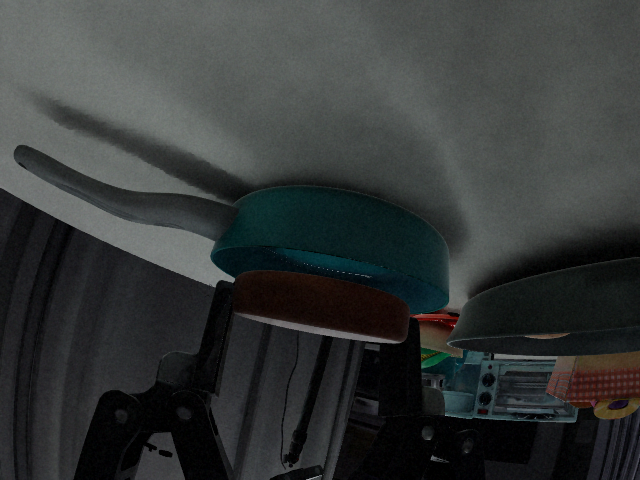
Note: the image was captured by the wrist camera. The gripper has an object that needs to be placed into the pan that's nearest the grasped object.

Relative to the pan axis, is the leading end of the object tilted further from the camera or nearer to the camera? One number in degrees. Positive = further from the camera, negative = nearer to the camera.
0

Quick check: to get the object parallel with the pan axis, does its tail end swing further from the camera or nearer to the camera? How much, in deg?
0°

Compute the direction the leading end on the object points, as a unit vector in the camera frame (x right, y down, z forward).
[0.18, -0.93, 0.34]

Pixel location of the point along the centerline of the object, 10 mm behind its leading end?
[319, 321]

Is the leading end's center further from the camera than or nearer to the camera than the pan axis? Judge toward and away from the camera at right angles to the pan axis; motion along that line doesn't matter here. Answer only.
nearer

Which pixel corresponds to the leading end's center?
[324, 294]

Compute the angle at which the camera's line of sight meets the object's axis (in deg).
81°

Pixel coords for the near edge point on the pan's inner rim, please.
[334, 256]

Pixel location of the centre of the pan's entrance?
[326, 290]

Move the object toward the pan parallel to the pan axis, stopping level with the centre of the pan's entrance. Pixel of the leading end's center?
[328, 274]

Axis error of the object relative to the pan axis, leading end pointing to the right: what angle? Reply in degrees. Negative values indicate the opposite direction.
-1

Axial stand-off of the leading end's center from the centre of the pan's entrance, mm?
8.1 mm
